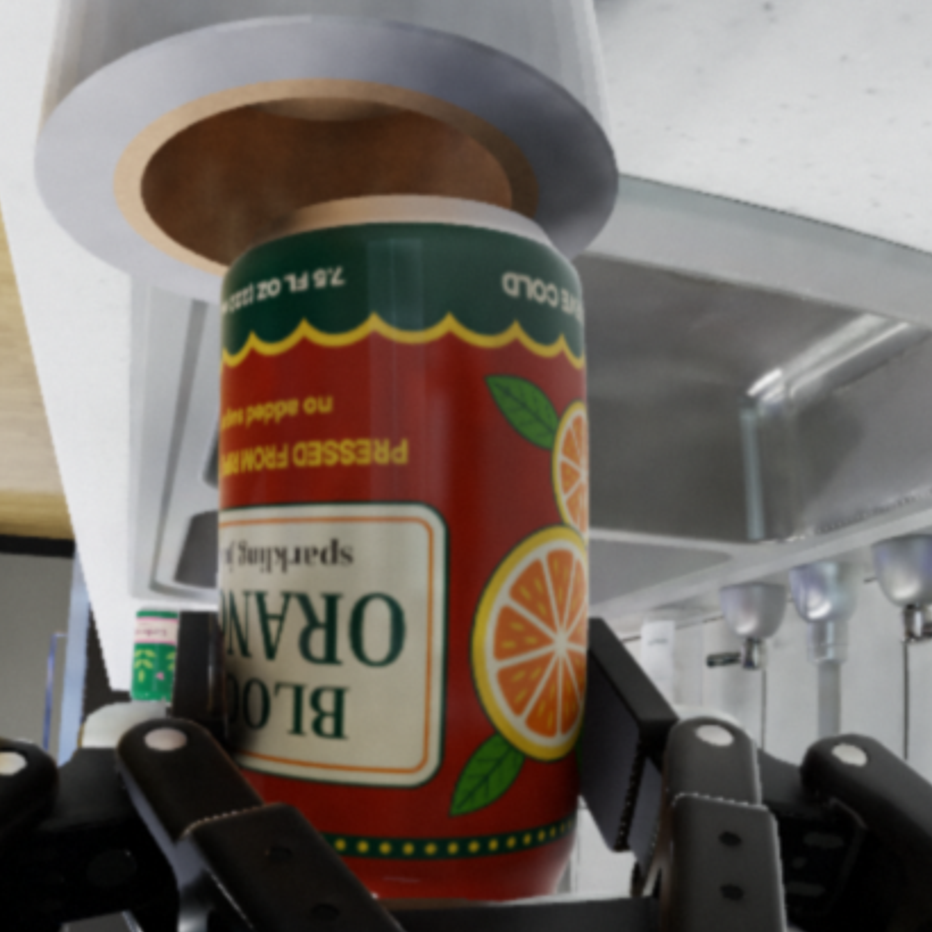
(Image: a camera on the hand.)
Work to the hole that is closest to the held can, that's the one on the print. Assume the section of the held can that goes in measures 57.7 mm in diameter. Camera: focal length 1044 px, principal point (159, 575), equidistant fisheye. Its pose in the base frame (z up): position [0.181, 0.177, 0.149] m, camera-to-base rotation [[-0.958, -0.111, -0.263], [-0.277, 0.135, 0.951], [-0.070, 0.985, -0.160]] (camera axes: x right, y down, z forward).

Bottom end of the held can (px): (399, 244)
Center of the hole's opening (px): (325, 203)
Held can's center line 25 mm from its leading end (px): (403, 396)
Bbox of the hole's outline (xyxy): [140, 97, 510, 283]
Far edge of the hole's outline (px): (330, 283)
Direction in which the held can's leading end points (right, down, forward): [0.02, -1.00, 0.00]
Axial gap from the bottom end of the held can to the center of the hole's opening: 10 mm
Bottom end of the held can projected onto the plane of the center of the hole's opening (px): (398, 189)

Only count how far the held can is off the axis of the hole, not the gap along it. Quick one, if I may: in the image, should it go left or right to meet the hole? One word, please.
left

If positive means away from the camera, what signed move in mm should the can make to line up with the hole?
+5 mm

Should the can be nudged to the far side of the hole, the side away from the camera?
Yes

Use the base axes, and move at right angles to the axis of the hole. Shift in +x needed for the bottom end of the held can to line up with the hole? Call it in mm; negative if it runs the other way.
9

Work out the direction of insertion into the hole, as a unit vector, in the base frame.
[0.00, 0.00, -1.00]

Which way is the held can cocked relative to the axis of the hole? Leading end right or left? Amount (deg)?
1° left

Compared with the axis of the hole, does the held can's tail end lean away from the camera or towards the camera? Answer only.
Away

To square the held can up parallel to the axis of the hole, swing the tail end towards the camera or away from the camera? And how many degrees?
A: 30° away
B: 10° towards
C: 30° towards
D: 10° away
B

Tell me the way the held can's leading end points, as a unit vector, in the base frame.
[0.10, -0.14, -0.99]
